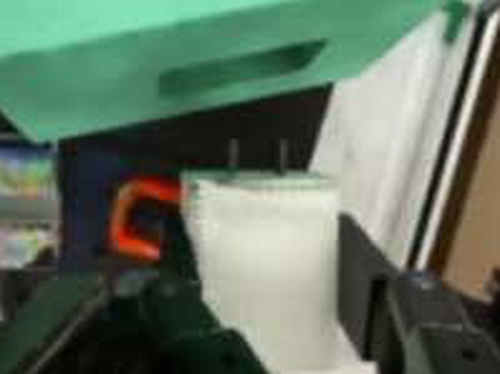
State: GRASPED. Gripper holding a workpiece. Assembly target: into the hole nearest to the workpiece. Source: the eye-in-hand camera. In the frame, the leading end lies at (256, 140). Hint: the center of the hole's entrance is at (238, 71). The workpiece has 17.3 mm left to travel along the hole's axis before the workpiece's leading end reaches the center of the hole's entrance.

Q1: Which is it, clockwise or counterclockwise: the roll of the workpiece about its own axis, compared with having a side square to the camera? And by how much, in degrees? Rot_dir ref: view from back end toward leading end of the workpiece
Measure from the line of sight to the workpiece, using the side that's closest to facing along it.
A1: 12° clockwise
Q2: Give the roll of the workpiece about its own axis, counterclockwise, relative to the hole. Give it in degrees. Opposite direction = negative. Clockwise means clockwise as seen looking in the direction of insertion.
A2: -1
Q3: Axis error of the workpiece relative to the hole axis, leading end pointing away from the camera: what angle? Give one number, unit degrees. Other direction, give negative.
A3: -10
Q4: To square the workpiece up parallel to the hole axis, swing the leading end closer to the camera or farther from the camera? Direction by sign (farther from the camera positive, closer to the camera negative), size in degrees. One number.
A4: 10
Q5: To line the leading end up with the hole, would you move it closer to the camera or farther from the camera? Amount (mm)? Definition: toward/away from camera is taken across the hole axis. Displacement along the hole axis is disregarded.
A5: Can't tell exactly from this view: somewhere between 12.0 mm closer and 1.0 mm closer. A closer look or another angle would help.
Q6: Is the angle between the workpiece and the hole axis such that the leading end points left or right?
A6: Right
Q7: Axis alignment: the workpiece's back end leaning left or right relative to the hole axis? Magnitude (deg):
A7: 14° left
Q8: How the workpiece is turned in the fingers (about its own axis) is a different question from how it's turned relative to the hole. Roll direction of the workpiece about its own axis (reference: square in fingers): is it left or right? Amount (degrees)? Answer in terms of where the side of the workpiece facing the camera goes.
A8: 0°
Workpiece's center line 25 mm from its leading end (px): (256, 236)
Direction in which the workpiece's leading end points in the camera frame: [0.01, -1.00, 0.00]
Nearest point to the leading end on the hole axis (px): (254, 136)
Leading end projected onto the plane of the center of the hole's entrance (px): (241, 77)
